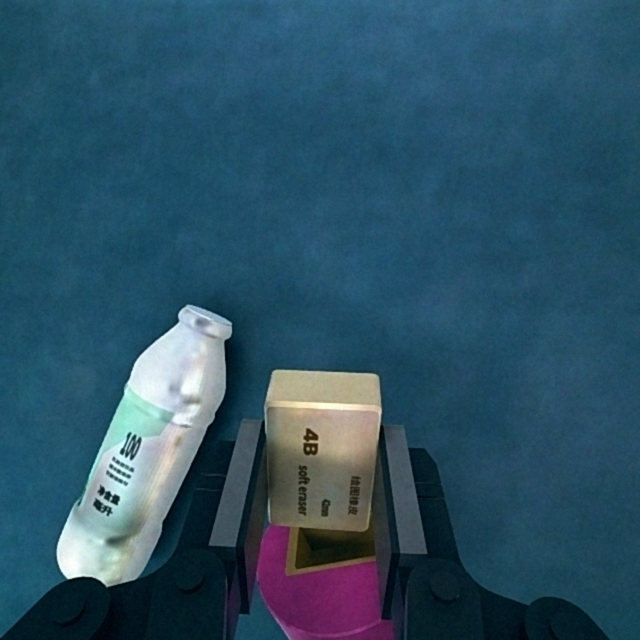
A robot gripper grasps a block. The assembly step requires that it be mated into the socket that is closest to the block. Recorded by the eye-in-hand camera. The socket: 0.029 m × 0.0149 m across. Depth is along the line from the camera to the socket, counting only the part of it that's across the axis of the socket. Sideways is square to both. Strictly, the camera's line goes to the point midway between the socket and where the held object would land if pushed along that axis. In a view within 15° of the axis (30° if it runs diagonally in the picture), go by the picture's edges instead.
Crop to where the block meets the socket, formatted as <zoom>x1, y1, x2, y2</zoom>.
<zoom>150, 340, 450, 640</zoom>
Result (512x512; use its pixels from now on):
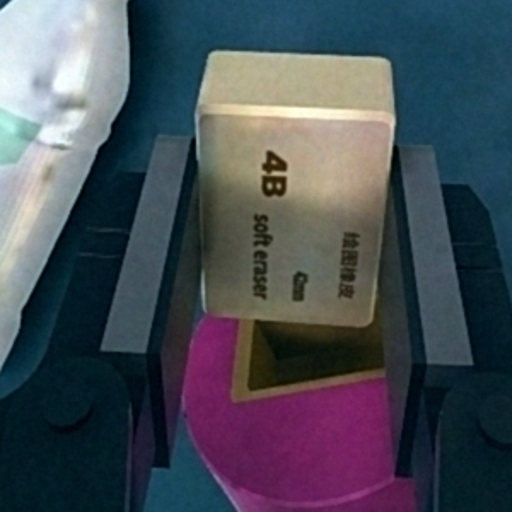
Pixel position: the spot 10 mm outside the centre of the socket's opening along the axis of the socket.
(307, 303)
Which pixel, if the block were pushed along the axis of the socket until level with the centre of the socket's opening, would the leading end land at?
(326, 363)
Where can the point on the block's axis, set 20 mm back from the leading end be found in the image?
(291, 204)
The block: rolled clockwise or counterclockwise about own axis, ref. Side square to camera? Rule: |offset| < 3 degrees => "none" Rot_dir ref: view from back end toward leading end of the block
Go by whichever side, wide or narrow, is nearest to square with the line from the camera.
none
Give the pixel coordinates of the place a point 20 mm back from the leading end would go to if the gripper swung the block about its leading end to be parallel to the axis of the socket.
(245, 207)
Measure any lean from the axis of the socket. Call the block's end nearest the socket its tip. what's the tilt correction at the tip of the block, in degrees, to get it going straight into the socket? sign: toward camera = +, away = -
+9°
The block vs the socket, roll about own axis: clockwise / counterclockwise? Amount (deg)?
0 degrees
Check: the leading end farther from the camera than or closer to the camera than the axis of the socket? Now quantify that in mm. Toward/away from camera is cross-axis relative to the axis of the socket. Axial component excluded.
4.2 mm closer
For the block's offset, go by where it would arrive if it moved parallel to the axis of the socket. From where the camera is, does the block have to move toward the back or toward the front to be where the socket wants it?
back
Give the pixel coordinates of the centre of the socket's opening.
(326, 339)
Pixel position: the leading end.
(289, 292)
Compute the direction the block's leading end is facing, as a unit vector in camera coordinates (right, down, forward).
[-0.01, 0.86, 0.51]
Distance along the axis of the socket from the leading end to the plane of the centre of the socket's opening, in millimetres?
18.9 mm
